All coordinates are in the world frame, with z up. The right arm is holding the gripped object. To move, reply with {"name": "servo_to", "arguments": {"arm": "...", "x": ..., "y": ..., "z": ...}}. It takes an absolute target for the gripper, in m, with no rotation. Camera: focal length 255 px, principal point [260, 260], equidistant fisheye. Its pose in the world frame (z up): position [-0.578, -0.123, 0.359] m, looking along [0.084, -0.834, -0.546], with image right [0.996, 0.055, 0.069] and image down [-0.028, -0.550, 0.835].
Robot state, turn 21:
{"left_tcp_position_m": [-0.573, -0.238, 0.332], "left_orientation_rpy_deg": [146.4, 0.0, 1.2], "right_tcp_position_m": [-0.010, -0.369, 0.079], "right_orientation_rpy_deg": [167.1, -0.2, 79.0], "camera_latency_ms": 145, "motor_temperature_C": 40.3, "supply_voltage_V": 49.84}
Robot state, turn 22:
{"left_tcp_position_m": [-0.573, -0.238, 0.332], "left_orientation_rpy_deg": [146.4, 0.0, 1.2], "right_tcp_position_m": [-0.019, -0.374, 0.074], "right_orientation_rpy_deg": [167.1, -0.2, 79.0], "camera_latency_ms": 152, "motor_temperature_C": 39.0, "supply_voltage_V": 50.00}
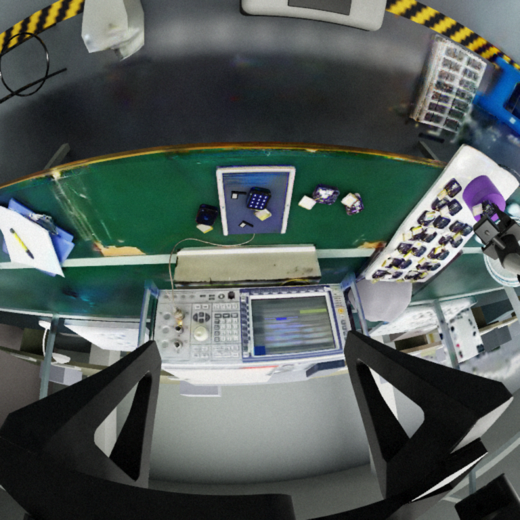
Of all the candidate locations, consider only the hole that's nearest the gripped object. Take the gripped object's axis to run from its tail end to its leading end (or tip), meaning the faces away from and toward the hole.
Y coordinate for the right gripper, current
-0.374 m
